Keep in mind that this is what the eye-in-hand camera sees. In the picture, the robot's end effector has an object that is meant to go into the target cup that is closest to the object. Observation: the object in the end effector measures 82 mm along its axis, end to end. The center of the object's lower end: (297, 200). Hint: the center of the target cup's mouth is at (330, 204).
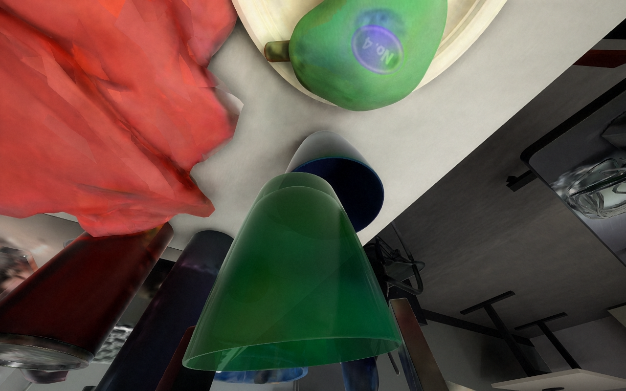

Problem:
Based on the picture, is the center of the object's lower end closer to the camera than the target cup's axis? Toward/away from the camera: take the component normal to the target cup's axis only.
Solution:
Yes

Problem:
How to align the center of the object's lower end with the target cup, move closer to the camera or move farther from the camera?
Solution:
Farther

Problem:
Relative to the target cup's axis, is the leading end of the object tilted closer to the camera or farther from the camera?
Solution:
Closer

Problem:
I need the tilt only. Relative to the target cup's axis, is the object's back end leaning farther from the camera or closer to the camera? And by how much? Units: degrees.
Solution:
7 degrees farther

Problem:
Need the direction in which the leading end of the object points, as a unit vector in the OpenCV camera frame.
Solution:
[-0.08, -0.71, 0.70]

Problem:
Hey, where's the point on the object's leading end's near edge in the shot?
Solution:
(293, 170)

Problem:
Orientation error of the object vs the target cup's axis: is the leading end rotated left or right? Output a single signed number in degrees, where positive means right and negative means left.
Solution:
-3

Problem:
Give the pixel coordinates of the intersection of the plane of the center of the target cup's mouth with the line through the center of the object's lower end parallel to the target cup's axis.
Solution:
(297, 193)

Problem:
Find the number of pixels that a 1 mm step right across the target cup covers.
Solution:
1.4

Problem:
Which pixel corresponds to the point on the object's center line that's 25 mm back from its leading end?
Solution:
(298, 232)

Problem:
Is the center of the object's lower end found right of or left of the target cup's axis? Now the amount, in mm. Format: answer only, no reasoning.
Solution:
22.9 mm left

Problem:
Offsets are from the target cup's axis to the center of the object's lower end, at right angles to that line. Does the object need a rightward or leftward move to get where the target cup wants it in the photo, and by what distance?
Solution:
Rightward, 22.9 mm

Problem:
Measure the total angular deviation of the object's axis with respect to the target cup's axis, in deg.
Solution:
8
